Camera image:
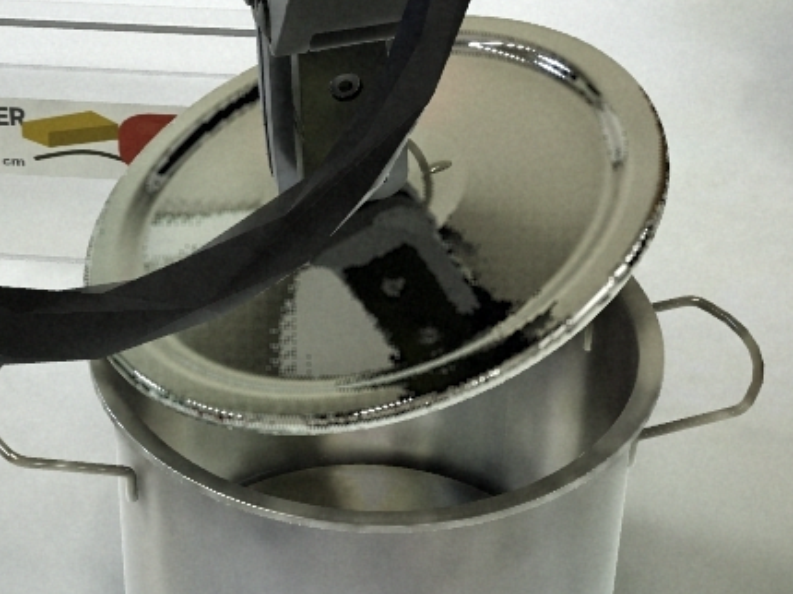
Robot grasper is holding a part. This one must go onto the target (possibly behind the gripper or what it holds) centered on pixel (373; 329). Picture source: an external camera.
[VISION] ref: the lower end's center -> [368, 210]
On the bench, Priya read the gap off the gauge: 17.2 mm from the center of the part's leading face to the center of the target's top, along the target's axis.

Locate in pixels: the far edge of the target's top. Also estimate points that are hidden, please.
[377, 171]
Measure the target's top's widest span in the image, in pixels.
577 px
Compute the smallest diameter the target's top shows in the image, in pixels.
352 px
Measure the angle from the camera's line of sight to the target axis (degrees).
53 deg
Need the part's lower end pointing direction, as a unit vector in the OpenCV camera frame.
[0.30, 0.72, 0.63]
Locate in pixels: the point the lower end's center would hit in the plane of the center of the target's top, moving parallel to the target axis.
[365, 292]
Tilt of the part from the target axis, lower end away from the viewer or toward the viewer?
away
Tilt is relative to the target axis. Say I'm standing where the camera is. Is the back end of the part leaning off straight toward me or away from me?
Toward
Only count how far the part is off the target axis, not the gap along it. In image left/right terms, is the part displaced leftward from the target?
Yes
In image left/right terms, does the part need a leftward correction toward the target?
No
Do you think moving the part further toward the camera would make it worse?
No
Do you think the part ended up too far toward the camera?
No
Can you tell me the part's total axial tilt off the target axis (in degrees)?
17 deg
